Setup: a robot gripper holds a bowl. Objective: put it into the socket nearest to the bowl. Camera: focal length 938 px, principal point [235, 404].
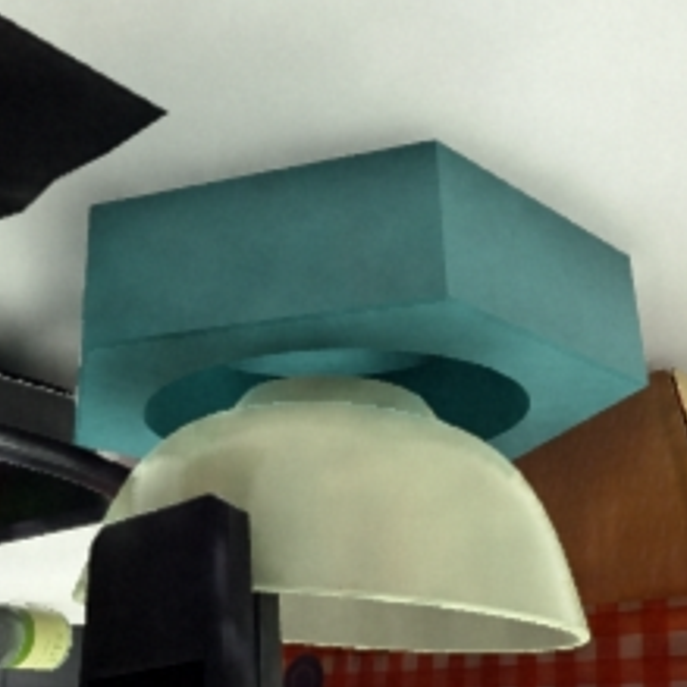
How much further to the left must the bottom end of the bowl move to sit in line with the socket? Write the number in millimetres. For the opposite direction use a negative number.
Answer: 0.4

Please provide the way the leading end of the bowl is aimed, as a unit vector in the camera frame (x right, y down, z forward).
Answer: [0.09, -0.95, 0.31]

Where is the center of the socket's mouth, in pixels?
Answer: [332, 419]

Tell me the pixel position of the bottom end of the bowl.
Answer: [334, 407]

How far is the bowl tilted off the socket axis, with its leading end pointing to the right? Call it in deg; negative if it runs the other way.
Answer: 5

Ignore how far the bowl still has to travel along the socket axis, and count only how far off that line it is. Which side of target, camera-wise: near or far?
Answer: Near.

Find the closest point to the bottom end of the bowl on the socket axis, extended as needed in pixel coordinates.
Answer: [333, 441]

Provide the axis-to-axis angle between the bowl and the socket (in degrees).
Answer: 5
